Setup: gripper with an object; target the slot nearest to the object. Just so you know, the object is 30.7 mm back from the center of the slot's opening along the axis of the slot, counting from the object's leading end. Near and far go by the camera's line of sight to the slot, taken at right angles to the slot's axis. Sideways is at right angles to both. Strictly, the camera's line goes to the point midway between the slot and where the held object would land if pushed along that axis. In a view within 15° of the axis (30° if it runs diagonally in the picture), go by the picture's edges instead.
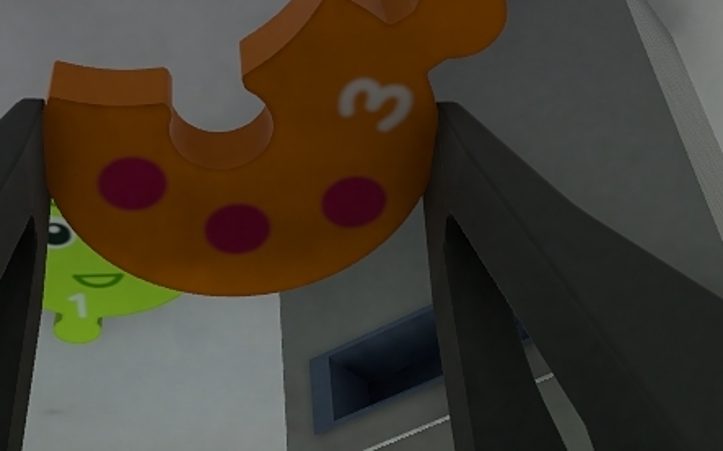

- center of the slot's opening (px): (450, 335)
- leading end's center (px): (341, 249)
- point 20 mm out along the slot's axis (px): (378, 278)
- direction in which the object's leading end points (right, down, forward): [0.52, 0.69, 0.51]
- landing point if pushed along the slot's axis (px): (455, 341)
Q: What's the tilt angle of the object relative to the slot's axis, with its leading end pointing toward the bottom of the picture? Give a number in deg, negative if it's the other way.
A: +9
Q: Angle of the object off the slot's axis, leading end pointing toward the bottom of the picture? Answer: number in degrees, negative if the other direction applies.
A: +9
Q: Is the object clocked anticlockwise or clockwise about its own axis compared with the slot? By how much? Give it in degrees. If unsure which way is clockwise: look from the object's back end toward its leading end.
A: anticlockwise, 8°
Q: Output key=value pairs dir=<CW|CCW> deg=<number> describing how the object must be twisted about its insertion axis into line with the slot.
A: dir=CW deg=8
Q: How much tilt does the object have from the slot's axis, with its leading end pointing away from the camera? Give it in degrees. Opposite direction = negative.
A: -4
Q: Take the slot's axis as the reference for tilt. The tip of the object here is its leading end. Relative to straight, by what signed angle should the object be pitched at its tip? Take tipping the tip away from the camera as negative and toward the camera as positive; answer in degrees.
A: -4°
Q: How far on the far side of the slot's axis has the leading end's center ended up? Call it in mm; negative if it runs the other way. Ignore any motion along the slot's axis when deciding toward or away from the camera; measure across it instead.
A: -1.5
